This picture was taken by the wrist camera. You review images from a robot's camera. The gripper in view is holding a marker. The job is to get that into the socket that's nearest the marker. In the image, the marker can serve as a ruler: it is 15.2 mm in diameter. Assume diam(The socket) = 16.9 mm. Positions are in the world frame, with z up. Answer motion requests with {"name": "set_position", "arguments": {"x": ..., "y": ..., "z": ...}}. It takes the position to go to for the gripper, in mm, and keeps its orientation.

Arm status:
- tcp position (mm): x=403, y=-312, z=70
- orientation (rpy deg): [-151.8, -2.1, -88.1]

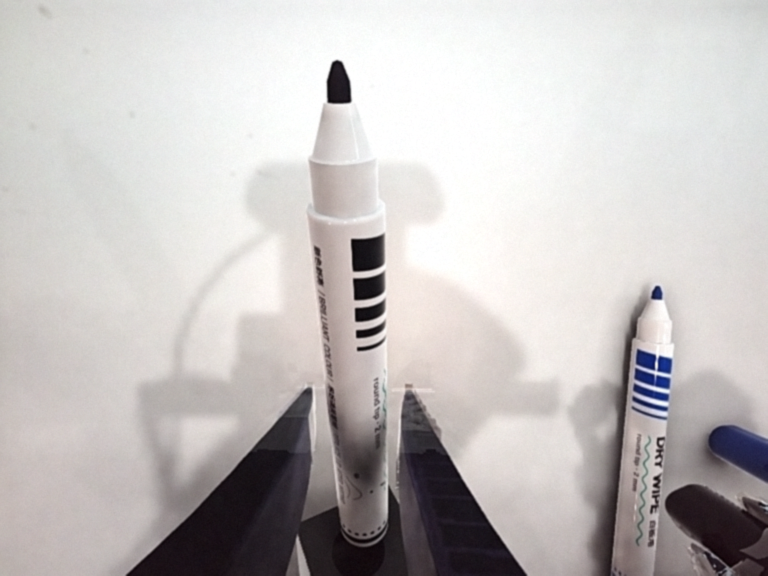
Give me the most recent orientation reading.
[-151.8, -2.1, -88.1]
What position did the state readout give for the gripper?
x=403, y=-312, z=70
